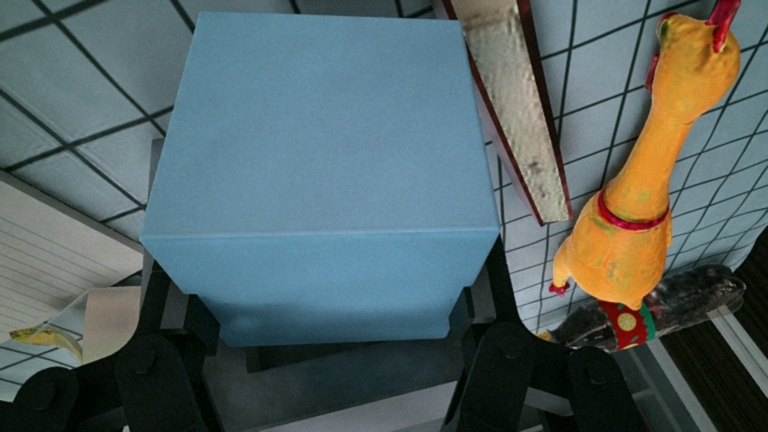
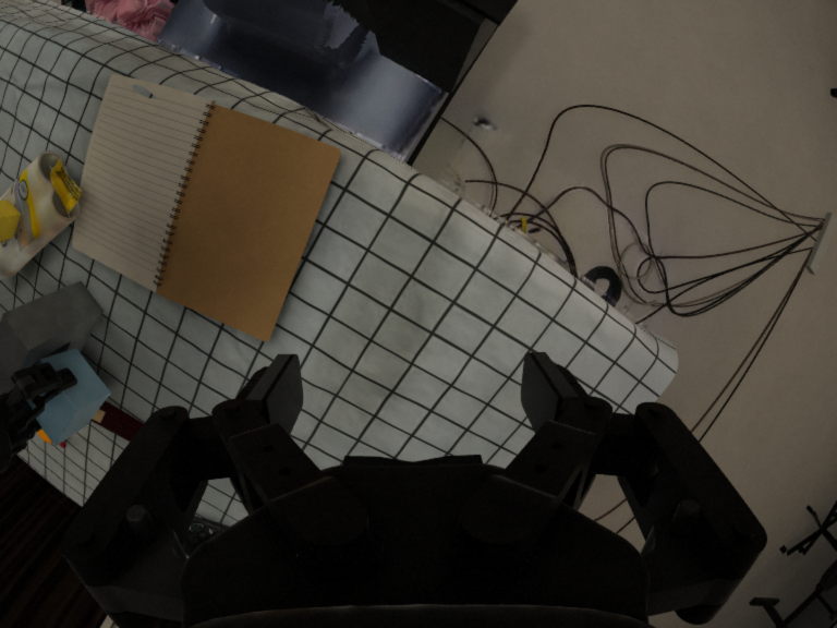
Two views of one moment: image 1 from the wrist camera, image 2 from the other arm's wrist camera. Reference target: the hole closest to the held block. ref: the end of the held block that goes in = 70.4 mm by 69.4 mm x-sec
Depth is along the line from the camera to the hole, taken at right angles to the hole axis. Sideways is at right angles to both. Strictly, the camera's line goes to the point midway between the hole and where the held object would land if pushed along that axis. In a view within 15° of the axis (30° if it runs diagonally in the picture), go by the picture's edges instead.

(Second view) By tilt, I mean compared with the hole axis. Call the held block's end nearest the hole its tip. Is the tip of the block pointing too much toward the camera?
No
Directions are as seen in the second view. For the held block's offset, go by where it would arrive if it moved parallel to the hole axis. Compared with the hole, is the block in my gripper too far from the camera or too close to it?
It's too far from the camera.
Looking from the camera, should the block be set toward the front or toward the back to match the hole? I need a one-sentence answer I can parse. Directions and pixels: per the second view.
It should be set toward the front.
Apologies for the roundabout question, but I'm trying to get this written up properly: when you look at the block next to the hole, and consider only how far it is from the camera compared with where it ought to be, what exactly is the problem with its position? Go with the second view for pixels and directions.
It's too far from the camera
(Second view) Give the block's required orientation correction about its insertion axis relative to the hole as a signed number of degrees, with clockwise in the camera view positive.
-11°
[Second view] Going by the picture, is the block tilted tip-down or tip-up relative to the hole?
tip-up
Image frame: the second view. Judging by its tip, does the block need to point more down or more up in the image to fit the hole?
down
